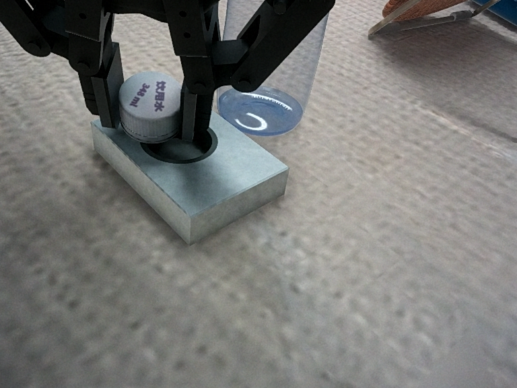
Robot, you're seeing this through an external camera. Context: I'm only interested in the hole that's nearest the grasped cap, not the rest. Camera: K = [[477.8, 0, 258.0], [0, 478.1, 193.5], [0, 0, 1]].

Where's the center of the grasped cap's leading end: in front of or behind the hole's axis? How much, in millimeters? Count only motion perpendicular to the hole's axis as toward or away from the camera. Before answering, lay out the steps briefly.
Bottom at [152, 118], hole at [179, 139]
Gap along the axis ≈ 7.8 mm
Pushed straight in, it lands at [152, 130]
Its miss has a component of 8.3 px away from the viewer
Scale that way ≈ 1.15 px/mm
Offset = 8.3 / 1.15 = 7.2 mm
=> 7.2 mm behind

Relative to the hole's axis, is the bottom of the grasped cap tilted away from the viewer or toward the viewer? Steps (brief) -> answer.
If it were straight, the grasped cap would be seen about 56° from end-on
It's seen about 38° from end-on
Its upper end leans 56 - 38 = 18° toward the viewer, so its bottom points away from the viewer
=> Away
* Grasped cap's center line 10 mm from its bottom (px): [151, 105]
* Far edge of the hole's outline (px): [178, 120]
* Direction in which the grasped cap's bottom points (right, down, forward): [-0.15, 0.48, 0.86]
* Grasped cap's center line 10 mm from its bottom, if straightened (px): [151, 100]
